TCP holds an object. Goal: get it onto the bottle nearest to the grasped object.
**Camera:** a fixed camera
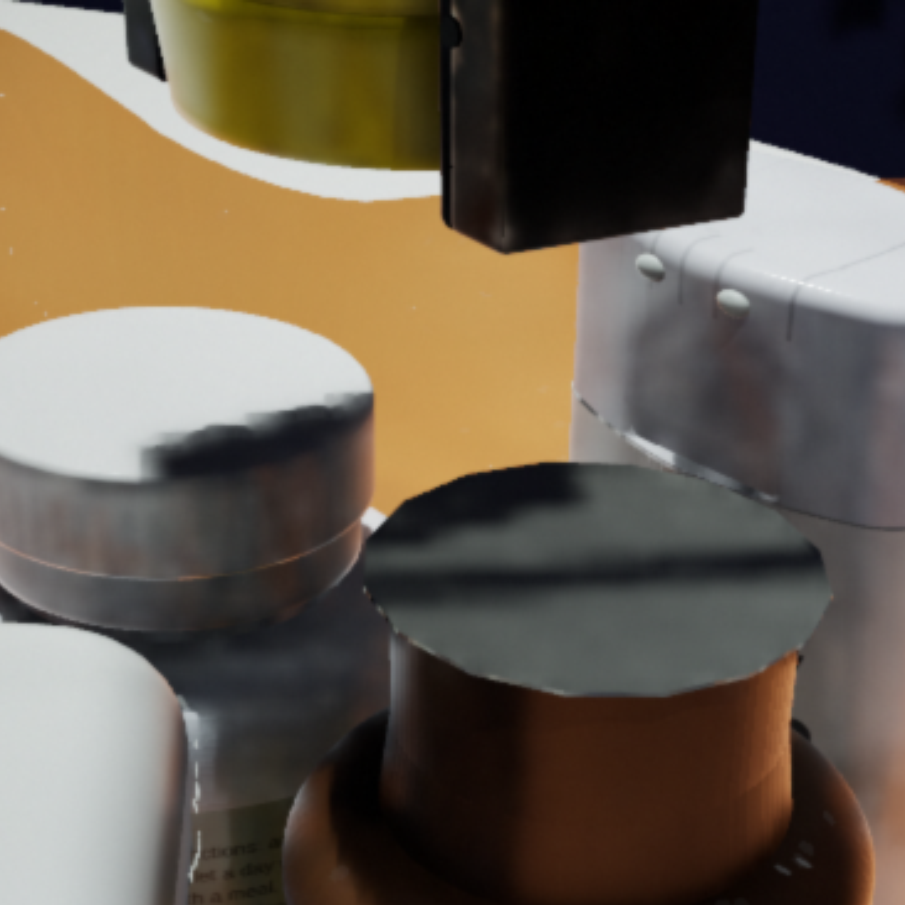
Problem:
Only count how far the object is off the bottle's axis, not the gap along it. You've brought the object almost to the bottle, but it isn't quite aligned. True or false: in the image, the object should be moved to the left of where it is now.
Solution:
False
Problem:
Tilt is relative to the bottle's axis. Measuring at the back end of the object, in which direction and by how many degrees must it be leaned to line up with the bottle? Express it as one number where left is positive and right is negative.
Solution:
-5°
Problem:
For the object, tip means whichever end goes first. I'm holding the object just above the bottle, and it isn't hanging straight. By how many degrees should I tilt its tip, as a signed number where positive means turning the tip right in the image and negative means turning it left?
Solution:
-5°
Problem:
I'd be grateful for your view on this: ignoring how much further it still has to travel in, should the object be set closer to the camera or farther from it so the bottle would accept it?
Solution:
closer
